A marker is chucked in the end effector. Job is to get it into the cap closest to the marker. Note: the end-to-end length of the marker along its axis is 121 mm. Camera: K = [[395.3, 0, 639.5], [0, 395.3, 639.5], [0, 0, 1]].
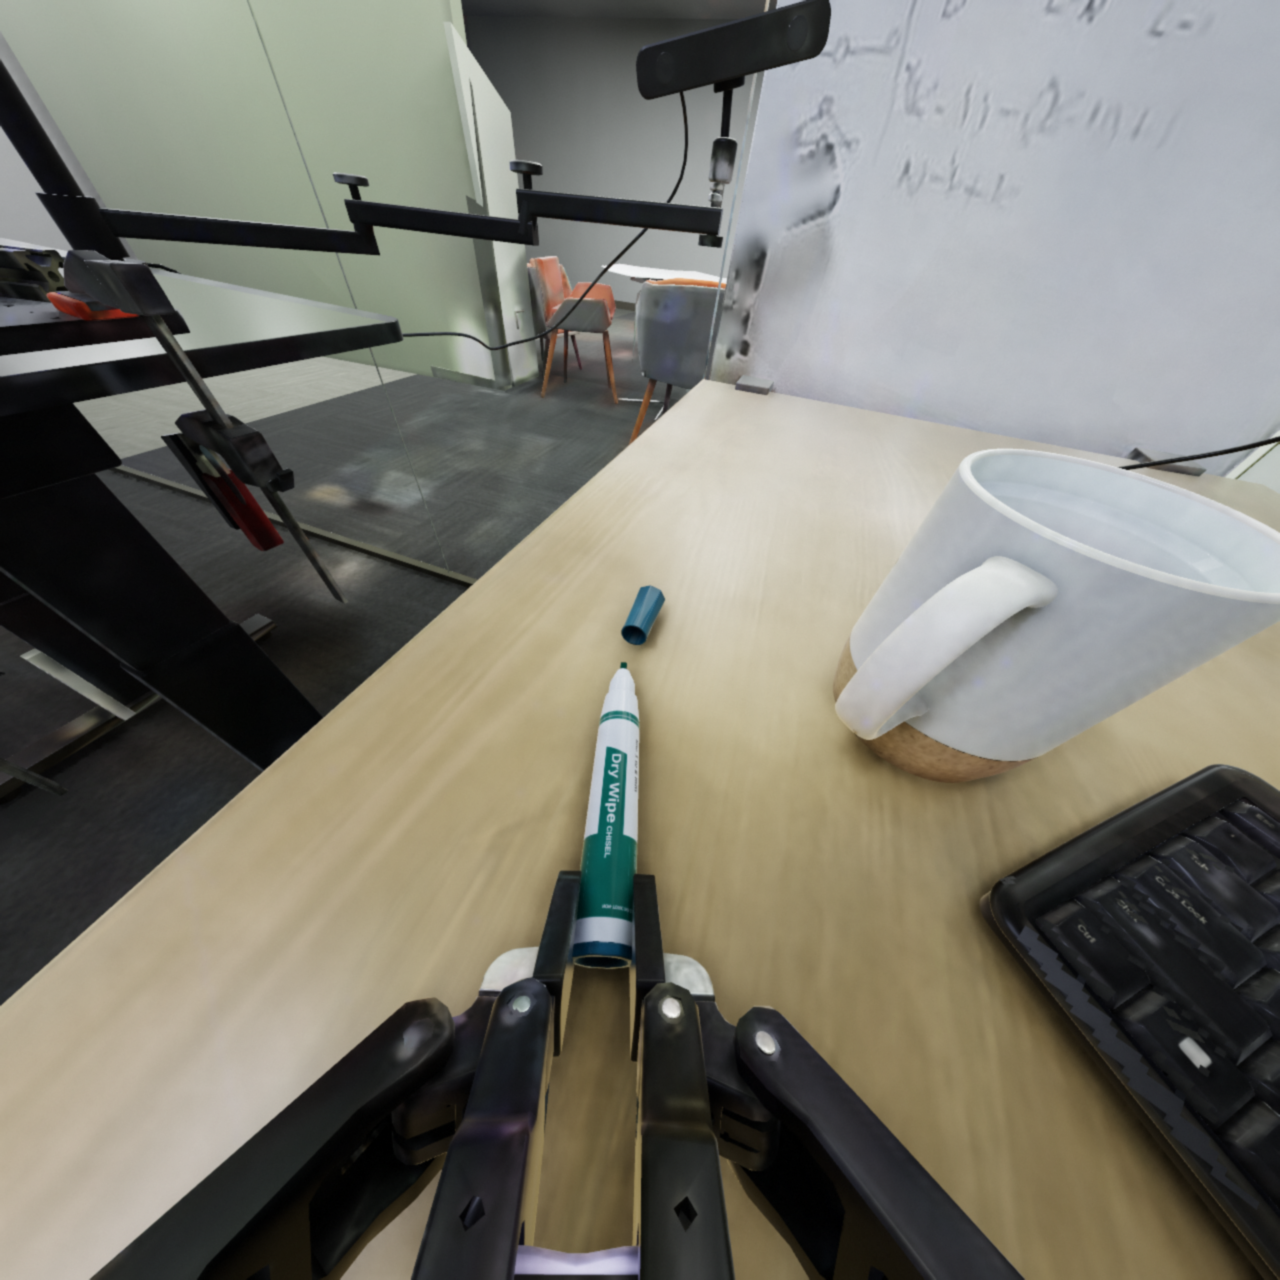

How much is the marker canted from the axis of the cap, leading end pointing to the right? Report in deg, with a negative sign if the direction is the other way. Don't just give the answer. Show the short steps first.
Leading end at [623, 663]
50 mm back along its center line: [617, 748]
If it were straight, that would be at [586, 746]
The difference has a component of 28.5 px to the right
At about 2.36 px/mm, that's 28.5 / 2.36 = 12.1 mm
Its rear end leans asin(12.1 / 50) = 14° that way, so its leading end points to the left
Answer: -14
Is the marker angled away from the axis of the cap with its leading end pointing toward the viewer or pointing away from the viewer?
away
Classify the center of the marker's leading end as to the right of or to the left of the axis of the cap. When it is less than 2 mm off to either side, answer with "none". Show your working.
Leading end at [623, 663], cap at [633, 635]
Gap along the axis ≈ 17.7 mm
Pushed straight in, it lands at [634, 640]
Its miss has a component of 2.5 px to the right
Scale that way ≈ 1.85 px/mm
Offset = 2.5 / 1.85 = 1.4 mm
Answer: none
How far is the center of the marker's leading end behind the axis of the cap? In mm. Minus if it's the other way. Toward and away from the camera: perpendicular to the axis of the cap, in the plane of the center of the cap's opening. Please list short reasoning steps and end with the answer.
Leading end at [623, 663], cap at [633, 635]
Gap along the axis ≈ 17.7 mm
Pushed straight in, it lands at [634, 640]
Its miss has a component of 4.3 px away from the viewer
Scale that way ≈ 1.27 px/mm
Offset = 4.3 / 1.27 = 3.4 mm
Answer: 3.4
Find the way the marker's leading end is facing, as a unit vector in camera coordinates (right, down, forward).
[0.02, -0.67, 0.74]
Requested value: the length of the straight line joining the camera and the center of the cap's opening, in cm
21.3 cm
